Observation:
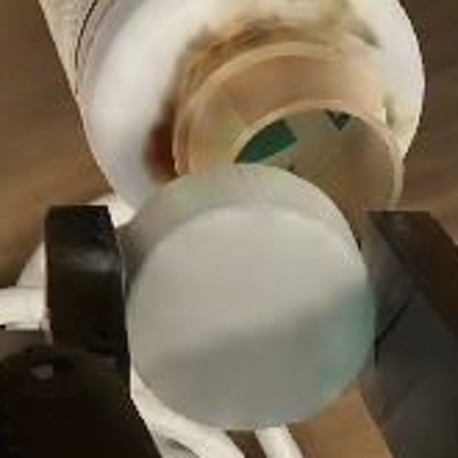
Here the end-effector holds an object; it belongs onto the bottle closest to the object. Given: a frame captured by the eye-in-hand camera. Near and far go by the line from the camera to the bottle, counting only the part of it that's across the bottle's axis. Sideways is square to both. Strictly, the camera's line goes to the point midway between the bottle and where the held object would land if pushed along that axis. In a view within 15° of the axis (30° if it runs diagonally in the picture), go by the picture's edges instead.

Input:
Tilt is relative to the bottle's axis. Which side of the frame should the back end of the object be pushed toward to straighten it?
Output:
Right

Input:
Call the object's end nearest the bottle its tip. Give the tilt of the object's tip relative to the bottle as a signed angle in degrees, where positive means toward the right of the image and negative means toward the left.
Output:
+3°

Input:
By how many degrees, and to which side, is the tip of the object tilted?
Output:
3° to the right

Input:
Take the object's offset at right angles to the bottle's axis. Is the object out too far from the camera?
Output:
Yes

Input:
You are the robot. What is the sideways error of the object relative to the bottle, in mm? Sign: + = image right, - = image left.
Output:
-12 mm

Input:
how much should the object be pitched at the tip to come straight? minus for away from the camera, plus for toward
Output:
+8°

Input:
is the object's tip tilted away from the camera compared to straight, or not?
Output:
yes
